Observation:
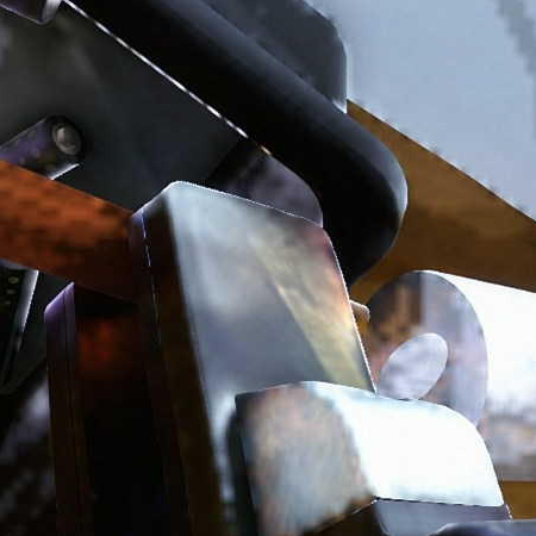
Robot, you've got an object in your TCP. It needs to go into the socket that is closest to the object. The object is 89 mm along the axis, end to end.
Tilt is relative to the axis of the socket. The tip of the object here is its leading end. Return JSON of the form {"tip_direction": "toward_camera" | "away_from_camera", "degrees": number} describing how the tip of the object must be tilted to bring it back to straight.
{"tip_direction": "away_from_camera", "degrees": 2}

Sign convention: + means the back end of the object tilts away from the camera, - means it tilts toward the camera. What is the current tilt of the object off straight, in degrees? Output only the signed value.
+2

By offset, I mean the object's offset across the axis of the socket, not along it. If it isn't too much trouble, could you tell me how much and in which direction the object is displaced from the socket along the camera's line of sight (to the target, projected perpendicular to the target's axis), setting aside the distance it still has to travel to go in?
2.0 mm away from the camera

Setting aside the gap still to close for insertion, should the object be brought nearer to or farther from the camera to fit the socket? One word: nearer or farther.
nearer

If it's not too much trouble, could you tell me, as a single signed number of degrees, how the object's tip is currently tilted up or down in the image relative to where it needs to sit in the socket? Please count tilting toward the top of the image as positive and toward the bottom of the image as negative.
-9°

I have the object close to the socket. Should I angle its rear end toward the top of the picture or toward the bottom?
Bottom

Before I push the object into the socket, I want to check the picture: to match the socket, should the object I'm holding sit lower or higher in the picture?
lower

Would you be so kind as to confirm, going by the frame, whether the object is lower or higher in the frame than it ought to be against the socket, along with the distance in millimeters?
Higher, 3.2 mm

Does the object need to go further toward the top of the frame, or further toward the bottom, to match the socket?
Further toward the bottom
